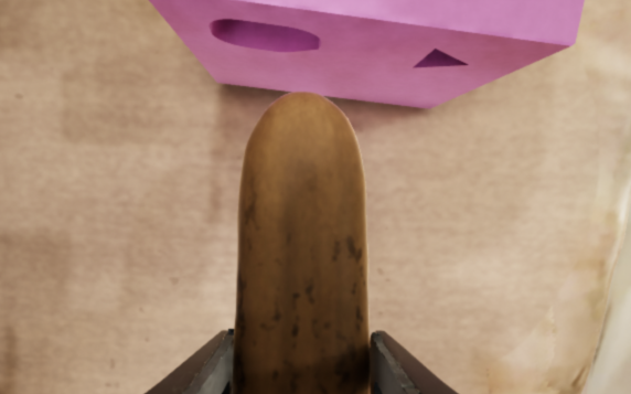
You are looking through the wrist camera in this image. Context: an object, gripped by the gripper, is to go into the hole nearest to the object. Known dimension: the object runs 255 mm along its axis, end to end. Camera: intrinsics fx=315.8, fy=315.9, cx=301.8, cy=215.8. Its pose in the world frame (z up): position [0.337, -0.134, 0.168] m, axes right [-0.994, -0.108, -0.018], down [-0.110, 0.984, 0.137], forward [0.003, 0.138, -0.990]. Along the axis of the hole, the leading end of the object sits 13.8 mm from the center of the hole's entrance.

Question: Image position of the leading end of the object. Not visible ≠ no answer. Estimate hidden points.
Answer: [303, 94]

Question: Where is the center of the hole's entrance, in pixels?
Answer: [266, 38]

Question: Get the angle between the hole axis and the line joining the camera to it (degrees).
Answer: 69.5

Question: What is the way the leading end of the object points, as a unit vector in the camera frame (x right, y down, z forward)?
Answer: [0.01, -0.99, 0.12]

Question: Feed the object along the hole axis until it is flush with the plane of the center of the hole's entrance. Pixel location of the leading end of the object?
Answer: [308, 47]

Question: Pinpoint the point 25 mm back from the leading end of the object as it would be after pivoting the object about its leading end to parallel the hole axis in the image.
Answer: [295, 174]

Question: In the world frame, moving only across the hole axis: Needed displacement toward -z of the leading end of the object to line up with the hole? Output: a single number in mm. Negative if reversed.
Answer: -3.6

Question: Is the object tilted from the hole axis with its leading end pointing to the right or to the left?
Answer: left

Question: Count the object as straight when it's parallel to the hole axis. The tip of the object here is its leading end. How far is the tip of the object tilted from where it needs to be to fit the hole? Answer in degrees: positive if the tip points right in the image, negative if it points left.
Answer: -4.2°

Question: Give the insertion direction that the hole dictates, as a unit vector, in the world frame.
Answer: [0.00, -1.00, 0.00]

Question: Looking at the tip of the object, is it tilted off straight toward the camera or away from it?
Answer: Away

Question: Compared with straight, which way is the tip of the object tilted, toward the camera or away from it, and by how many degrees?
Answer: Away from the camera, 15.2°

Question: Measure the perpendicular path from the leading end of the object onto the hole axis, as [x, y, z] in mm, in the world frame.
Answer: [12.7, 0.0, 3.6]

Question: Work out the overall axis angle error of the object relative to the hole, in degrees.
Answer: 15.8
